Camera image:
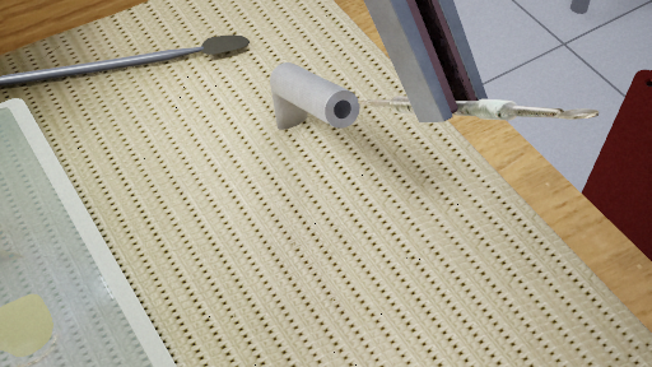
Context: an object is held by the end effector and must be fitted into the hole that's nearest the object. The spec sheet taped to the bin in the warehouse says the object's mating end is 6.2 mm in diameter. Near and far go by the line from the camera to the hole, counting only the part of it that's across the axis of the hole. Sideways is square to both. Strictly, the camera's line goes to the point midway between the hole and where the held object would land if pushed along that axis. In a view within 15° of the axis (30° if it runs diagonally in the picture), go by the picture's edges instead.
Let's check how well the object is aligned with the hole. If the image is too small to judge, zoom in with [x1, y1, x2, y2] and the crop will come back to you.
[300, 50, 430, 180]
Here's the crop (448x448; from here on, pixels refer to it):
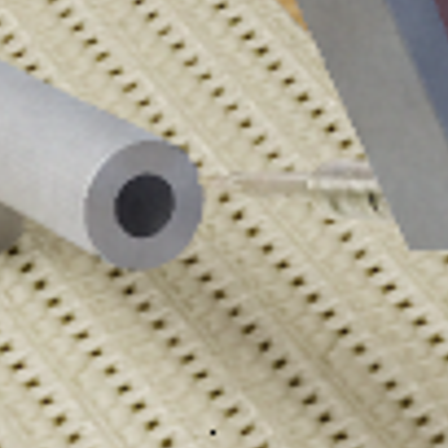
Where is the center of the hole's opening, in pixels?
(144, 205)
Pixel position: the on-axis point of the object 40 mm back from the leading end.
(339, 188)
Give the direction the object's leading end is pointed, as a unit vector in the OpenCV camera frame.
[-0.34, -0.09, 0.94]
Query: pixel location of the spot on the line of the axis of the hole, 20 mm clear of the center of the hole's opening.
(217, 243)
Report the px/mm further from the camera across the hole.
7.3
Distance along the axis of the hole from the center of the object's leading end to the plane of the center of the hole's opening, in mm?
20.3 mm
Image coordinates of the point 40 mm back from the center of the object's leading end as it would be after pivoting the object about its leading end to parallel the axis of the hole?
(364, 261)
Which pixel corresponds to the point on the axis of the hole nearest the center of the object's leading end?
(218, 244)
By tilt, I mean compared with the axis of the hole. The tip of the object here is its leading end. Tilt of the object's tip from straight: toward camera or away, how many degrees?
Away, 9°
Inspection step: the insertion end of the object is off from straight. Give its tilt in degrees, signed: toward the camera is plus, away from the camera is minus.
-9°
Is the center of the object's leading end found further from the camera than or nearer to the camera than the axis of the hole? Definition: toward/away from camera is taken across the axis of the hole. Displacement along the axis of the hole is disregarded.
nearer
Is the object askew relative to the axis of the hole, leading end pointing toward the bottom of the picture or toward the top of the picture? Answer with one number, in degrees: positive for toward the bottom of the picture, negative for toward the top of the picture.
8
